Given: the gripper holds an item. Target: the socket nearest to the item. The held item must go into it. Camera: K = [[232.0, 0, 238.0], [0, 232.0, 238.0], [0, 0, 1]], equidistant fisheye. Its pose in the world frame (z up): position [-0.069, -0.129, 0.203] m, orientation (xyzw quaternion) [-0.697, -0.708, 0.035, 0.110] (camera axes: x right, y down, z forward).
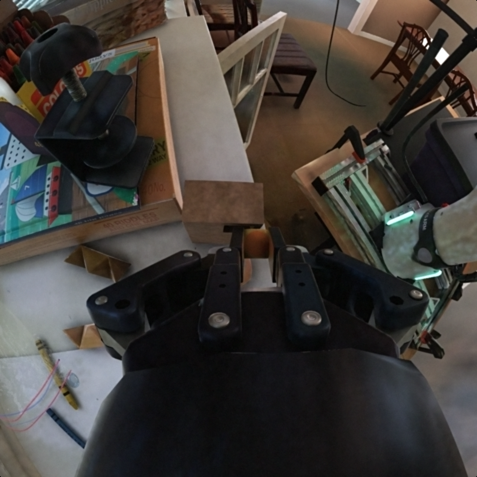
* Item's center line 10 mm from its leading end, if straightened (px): [254, 244]
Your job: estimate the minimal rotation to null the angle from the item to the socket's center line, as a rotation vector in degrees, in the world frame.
[0, -7, 0]
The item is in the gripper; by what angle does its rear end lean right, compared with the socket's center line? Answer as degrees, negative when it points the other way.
-1
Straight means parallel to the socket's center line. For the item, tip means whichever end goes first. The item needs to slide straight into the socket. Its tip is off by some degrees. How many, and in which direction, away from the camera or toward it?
7 degrees, toward the camera.
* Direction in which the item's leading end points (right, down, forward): [0.01, -1.00, 0.08]
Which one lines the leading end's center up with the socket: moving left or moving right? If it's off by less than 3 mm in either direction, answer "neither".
Left
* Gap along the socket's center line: 2 mm
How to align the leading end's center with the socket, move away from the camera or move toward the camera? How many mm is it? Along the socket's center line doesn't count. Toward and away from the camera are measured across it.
Hard to tell from this view: probably between 4 mm toward and 8 mm away. I'd look again from closer, or from another side.
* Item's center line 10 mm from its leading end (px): [254, 244]
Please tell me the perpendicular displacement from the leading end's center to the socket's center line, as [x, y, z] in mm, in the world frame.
[0.0, -10.8, -5.9]
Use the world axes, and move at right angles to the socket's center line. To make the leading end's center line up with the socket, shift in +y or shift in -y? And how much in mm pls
11 mm -y
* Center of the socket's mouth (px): [237, 229]
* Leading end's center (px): [254, 230]
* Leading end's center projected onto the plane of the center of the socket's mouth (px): [254, 227]
